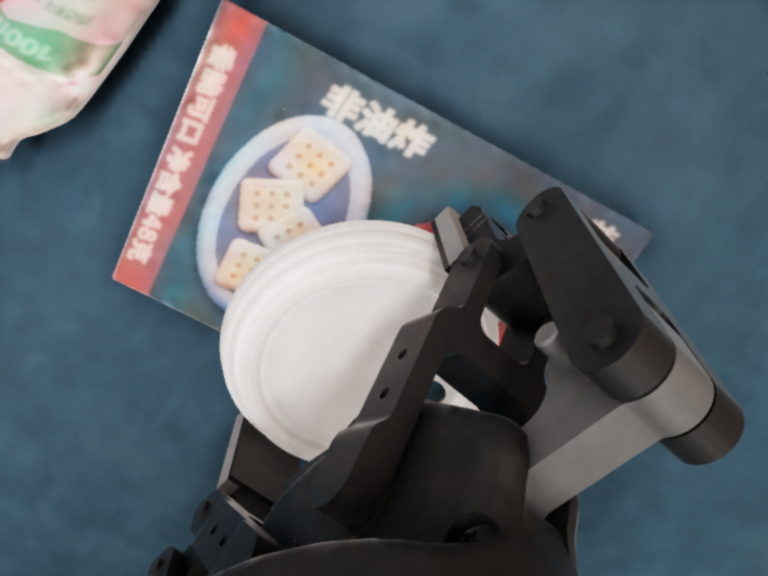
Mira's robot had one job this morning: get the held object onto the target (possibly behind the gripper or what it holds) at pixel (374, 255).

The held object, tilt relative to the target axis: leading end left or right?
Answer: Left

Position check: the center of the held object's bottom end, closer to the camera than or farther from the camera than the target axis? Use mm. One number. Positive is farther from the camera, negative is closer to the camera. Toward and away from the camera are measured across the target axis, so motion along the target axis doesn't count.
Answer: +23.6

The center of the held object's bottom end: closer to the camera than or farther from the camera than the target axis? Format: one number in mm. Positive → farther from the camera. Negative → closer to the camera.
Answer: +23.6

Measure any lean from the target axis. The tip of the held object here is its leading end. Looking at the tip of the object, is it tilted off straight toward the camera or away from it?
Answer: Toward

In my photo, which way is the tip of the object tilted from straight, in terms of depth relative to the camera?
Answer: Toward the camera

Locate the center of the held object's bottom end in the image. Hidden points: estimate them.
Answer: (361, 346)

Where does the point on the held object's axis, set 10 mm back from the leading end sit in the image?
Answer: (365, 366)

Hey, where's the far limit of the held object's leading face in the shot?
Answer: (332, 448)

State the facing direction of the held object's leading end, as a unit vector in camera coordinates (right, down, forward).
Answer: [-0.14, -0.50, 0.85]

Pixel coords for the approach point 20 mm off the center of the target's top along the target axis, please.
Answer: (370, 271)

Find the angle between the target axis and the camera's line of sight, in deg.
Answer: 13.4°

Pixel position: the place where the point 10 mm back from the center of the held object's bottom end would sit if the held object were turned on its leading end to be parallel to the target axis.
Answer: (359, 359)

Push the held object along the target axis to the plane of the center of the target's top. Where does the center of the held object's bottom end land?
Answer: (366, 325)

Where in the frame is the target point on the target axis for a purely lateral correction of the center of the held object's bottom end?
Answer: (370, 270)
